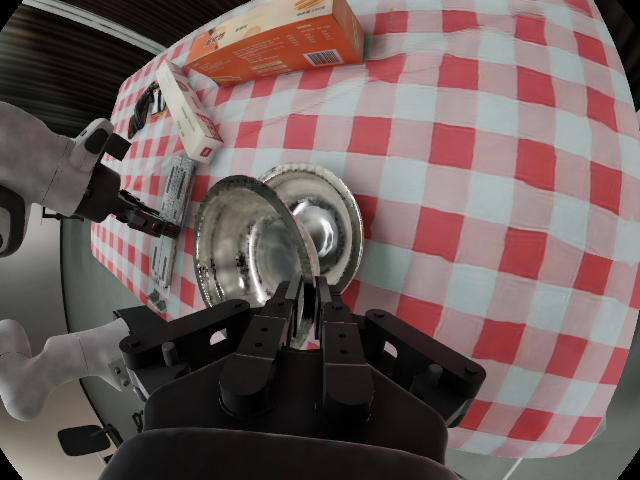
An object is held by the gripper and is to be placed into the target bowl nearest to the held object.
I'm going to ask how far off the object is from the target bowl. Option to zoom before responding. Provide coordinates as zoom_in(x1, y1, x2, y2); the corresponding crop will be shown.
zoom_in(170, 110, 460, 400)
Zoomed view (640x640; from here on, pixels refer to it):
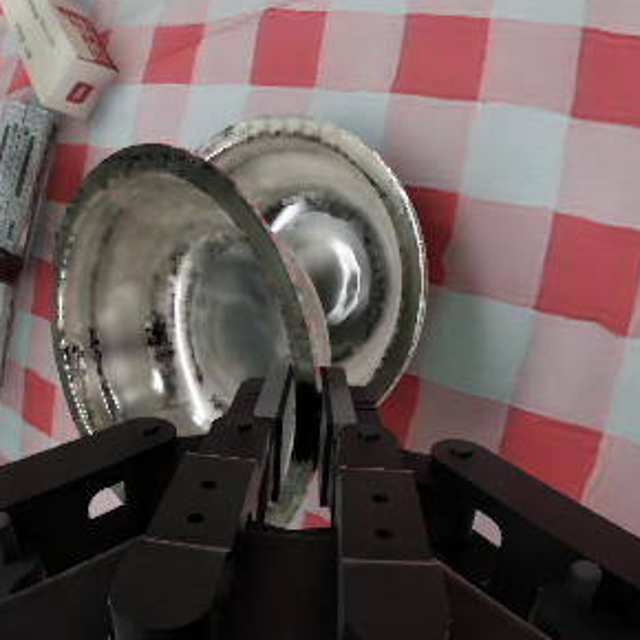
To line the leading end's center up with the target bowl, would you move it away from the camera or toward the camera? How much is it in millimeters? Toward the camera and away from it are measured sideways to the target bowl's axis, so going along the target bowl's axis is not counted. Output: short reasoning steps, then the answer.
Leading end at (244, 335), target bowl at (262, 279)
Gap along the axis ≈ 19.0 mm
Pushed straight in, it lands at (272, 331)
Its miss has a component of 7.1 px toward the camera
Scale that way ≈ 2.12 px/mm
Offset = 7.1 / 2.12 = 3.3 mm
Final answer: away, 3.3 mm
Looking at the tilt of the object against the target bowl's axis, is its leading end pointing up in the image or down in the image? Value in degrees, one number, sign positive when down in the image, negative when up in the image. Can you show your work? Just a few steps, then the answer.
Leading end at (244, 335)
30 mm back along its center line: (181, 352)
If it were straight, that would be at (190, 342)
The difference has a component of 10.4 px down in the image
At about 3.08 px/mm, that's 10.4 / 3.08 = 3.4 mm
Its tail end leans asin(3.4 / 30) = 7° that way, so its leading end points up in the image
Final answer: -7
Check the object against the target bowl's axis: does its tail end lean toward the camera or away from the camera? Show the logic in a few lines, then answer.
If it were straight, the object would be seen about 36° from end-on
It's seen about 46° from end-on
Its tail end leans 46 - 36 = 10° away from the camera, so its leading end points toward the camera
Final answer: away
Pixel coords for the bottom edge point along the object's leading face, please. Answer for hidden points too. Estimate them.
(259, 429)
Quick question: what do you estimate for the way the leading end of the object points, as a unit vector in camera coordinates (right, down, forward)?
[0.58, -0.13, 0.80]
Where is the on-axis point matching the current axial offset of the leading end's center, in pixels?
(233, 279)
